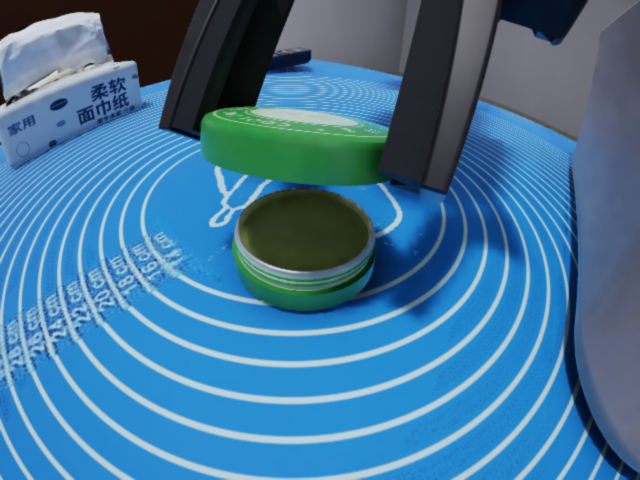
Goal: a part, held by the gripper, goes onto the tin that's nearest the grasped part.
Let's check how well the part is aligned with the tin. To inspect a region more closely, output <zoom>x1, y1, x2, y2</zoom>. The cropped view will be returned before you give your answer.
<zoom>100, 60, 400, 360</zoom>
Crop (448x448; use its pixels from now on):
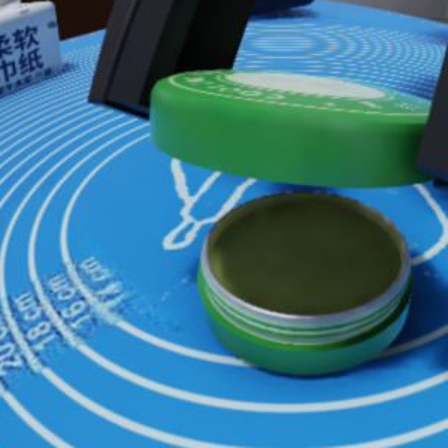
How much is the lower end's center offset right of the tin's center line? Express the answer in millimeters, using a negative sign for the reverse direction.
-2
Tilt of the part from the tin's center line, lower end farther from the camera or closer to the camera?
Closer
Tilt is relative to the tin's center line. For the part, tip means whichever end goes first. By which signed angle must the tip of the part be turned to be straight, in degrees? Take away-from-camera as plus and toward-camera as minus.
+11°
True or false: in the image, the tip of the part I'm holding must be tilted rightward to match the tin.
True
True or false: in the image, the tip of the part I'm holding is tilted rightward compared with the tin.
False
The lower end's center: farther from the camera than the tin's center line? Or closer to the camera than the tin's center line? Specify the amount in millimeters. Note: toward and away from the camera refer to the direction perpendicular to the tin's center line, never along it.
4 mm closer
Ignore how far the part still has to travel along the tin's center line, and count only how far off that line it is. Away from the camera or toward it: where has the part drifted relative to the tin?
Toward it
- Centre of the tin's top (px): [306, 243]
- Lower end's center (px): [298, 138]
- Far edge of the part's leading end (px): [298, 113]
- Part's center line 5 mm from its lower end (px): [302, 108]
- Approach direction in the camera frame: [-0.05, 0.76, 0.65]
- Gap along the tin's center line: 24 mm
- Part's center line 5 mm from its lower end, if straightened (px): [299, 109]
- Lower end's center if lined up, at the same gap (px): [309, 128]
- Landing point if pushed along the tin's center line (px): [296, 257]
